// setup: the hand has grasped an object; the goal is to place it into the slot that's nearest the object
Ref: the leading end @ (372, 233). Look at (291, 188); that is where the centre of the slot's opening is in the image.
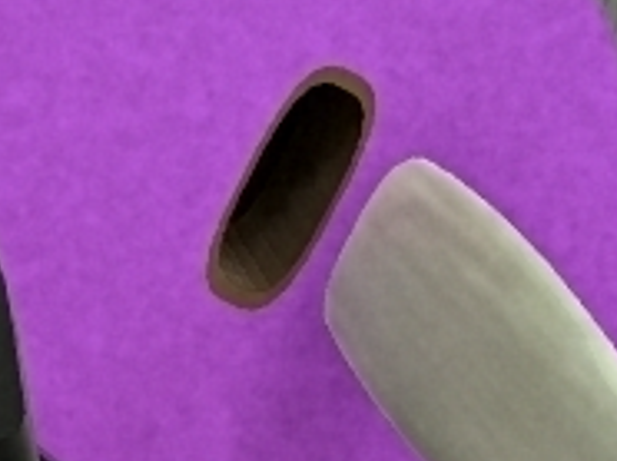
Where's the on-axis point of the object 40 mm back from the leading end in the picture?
(491, 373)
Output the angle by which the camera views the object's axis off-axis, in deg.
22°
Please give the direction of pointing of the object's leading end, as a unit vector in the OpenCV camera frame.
[-0.33, -0.27, 0.91]
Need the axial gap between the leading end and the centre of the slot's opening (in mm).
18.9 mm
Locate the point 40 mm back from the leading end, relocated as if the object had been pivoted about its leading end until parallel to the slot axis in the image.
(465, 350)
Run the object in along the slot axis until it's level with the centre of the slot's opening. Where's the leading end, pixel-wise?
(336, 187)
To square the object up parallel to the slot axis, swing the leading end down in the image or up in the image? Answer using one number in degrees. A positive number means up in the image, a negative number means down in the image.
-3
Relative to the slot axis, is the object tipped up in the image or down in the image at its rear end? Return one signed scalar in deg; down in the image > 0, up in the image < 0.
3
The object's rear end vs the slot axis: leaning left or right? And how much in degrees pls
right, 3°
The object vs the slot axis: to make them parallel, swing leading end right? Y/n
yes
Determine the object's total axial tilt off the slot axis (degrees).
4°
